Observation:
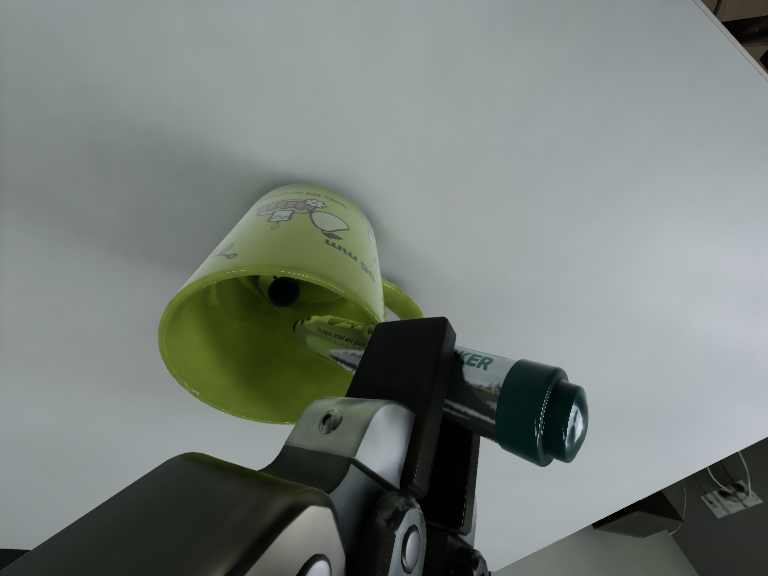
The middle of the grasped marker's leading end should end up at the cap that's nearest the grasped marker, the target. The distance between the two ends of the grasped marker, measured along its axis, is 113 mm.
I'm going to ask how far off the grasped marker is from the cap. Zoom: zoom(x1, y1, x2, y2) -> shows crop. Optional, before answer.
zoom(250, 240, 360, 350)
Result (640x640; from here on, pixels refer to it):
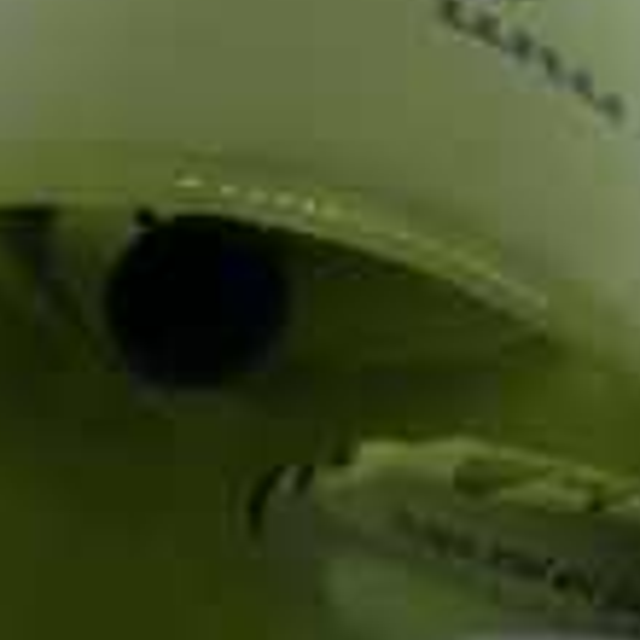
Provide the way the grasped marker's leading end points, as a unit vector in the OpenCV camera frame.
[-0.69, -0.08, 0.72]
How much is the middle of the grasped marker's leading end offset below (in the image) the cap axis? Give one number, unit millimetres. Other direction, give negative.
7.2
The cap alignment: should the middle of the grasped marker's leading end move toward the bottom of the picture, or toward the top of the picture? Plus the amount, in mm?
up, 7.2 mm
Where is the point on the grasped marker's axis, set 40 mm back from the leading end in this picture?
(573, 608)
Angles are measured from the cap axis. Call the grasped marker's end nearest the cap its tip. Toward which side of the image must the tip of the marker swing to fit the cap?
Right
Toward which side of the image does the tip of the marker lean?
Left
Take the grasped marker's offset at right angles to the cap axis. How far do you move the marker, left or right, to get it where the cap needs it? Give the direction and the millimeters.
5.7 mm right
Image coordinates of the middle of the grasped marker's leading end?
(268, 501)
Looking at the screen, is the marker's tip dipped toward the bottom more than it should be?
Yes
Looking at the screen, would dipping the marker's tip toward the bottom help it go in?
No
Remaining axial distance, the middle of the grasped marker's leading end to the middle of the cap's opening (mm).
35.7 mm
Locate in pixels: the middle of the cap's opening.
(199, 302)
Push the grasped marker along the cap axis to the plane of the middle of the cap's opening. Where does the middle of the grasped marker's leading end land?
(145, 384)
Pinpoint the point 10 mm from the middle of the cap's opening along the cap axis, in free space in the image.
(231, 326)
